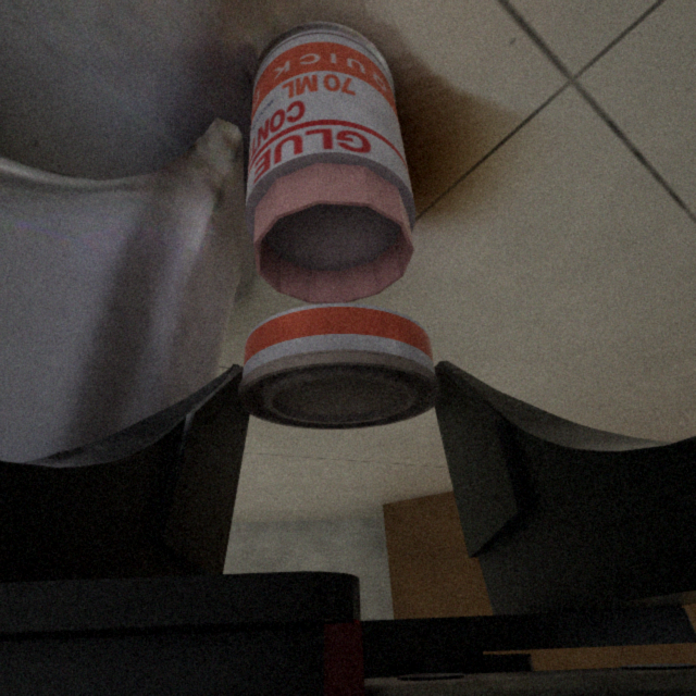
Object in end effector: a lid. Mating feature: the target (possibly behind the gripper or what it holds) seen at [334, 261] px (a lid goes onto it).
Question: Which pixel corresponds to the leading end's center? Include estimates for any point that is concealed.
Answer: (339, 352)
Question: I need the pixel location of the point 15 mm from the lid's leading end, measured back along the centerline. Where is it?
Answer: (340, 390)
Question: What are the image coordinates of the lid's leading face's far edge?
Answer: (341, 385)
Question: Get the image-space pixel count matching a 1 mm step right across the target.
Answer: 2.6
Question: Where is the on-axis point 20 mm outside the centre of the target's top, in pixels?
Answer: (337, 305)
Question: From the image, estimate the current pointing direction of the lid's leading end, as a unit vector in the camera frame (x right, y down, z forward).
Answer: [-0.04, -0.90, 0.44]
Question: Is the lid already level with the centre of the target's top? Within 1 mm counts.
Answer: No
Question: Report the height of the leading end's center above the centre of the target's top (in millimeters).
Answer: 33.5 mm
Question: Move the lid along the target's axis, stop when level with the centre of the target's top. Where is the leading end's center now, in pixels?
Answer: (334, 279)
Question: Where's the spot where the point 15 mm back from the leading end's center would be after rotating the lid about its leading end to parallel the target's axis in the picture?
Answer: (341, 389)
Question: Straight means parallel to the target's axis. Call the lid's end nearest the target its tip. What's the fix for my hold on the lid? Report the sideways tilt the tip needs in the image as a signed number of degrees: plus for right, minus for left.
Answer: -2°
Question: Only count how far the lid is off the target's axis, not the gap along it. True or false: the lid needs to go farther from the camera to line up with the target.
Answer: False
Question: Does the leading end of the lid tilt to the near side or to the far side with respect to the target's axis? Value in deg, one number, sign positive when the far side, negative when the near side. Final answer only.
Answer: 0
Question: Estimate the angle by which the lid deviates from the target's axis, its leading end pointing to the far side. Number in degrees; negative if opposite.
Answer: 0
